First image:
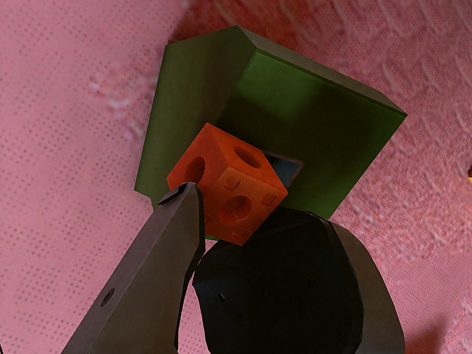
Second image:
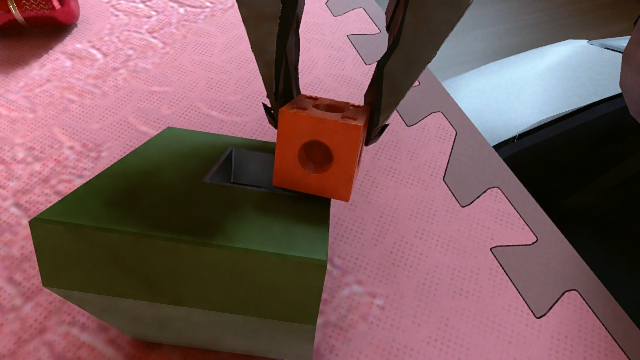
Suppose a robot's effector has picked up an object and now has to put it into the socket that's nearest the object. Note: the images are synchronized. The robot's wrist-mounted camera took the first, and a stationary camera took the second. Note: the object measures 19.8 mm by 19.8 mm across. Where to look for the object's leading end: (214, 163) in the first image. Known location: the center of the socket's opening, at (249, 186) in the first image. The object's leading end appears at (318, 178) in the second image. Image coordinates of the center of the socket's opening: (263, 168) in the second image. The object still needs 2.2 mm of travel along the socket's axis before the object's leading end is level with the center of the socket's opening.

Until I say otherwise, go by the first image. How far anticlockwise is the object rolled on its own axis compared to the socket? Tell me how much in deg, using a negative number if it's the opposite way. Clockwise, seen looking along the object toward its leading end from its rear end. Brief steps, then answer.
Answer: Across its leading end, its midline runs from (194, 189) to (235, 136)
Matched to the socket, that would run from (199, 190) to (230, 134)
So it's rolled about 9° clockwise
Answer: -9
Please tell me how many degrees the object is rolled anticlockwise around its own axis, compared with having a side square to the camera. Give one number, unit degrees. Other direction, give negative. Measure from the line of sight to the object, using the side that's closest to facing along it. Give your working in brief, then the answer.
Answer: Across its leading end, its midline runs from (194, 189) to (235, 136)
Square to the camera, that would run from (182, 178) to (246, 148)
So it's rolled about 34° anticlockwise
Answer: 34
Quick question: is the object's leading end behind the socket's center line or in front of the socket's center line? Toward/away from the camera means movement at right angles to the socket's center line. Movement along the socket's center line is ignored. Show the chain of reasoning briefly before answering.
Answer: The first image: leading end at (214, 163), socket at (249, 186)
The second image: leading end at (318, 178), socket at (263, 168)
Let g be the gap along the axis, d the offset away from the first image's camera, and s the offset to the right in the first image
s ≈ -6.2 mm
In the first image it looks -10.1 mm out along the axis: 0.69 g + 0.72 d + 0.02 s = -10.1
In the second image it looks 14.9 mm across the axis (right is positive): -0.64 d - 0.77 s = 14.9
Solving: g = 2.1 mm, d = -15.8 mm
Answer: In front
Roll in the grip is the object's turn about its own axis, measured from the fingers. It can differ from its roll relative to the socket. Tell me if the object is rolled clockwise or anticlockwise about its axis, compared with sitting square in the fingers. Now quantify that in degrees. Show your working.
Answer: Across its leading end, its midline runs from (194, 189) to (235, 136)
Square in the fingers, that would run from (199, 190) to (230, 134)
So it's rolled about 10° clockwise
Answer: Clockwise, 10 deg
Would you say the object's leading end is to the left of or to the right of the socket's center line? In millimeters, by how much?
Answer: Left, 6.2 mm
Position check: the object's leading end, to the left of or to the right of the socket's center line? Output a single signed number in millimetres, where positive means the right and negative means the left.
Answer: -6.2
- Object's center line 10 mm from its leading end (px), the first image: (224, 185)
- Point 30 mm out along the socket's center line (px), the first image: (286, 259)
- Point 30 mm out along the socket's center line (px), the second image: (272, 61)
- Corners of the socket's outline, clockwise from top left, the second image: (232, 148), (308, 159), (300, 194), (207, 180)
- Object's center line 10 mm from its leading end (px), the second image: (323, 144)
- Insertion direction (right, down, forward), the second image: [-0.14, 0.90, 0.42]
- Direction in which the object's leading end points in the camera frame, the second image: [-0.13, 0.89, 0.43]
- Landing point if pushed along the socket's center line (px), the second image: (317, 186)
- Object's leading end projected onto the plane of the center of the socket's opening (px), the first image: (212, 159)
